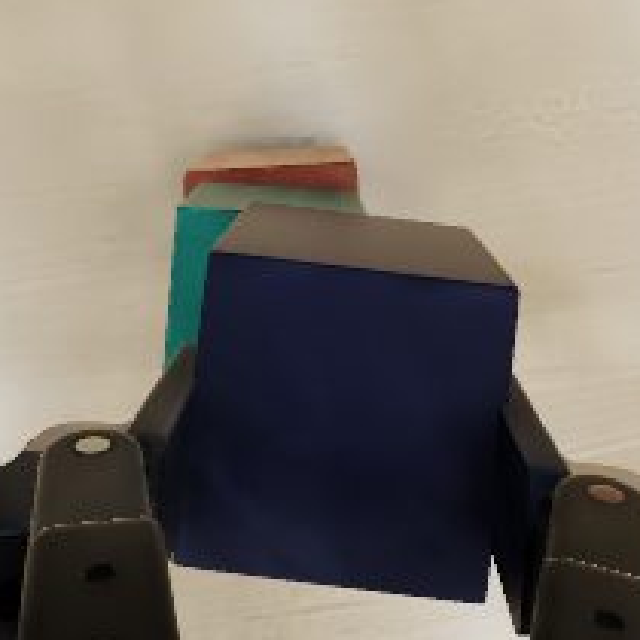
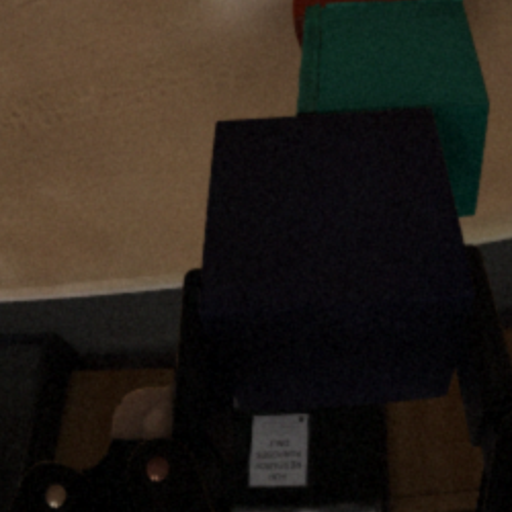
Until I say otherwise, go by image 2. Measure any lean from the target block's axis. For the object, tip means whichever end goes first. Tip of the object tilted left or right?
Left
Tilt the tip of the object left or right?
Right
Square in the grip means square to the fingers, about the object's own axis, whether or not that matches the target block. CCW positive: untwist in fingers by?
+2°
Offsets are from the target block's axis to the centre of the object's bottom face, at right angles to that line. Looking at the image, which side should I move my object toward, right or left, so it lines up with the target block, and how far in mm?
Right, 17.0 mm
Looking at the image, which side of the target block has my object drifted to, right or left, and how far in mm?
Left, 17.0 mm
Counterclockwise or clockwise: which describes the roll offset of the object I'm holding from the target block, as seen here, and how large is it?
Clockwise, 3°.
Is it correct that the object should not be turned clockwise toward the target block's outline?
Yes
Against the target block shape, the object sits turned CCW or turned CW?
CW
